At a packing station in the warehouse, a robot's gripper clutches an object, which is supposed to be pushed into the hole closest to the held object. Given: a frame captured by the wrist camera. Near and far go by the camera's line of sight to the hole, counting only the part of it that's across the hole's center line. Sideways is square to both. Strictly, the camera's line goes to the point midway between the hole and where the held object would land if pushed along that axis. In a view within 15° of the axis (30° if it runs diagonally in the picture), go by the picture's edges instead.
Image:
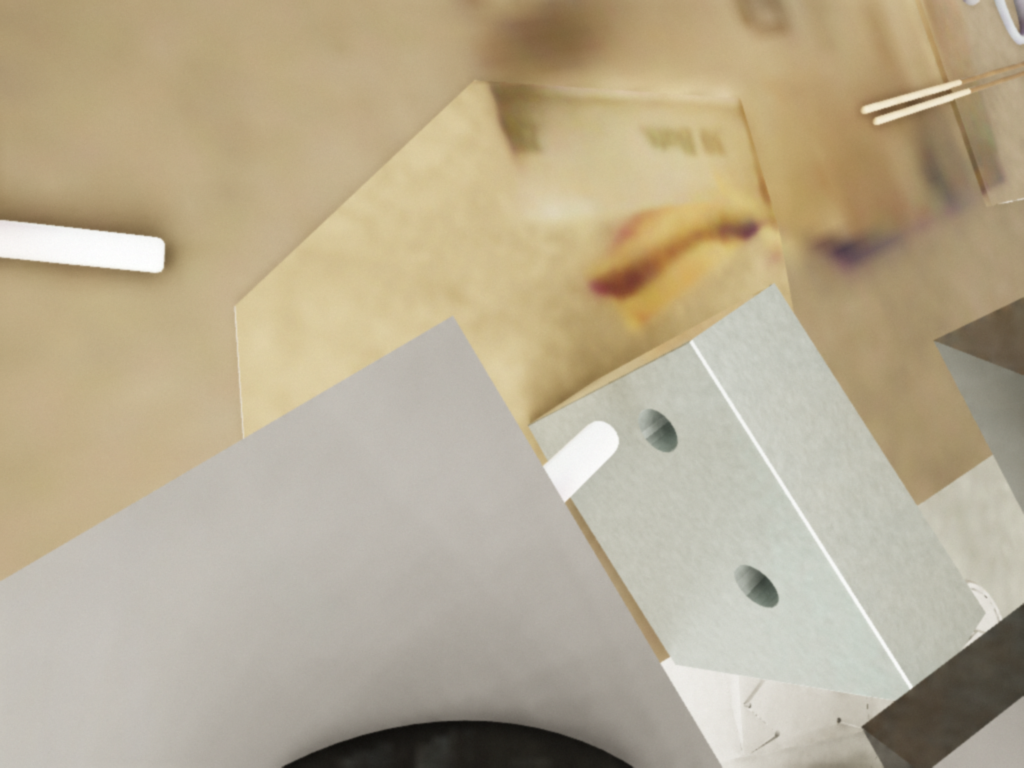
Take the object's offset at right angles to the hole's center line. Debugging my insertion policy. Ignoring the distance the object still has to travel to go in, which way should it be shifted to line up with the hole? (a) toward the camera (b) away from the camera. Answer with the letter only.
a

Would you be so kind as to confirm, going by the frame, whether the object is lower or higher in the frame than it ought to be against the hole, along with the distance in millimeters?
Higher, 8.9 mm

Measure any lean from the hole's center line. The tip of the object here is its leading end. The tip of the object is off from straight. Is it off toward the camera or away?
away

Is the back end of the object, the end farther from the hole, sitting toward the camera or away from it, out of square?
Toward the camera

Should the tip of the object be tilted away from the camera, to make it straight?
No
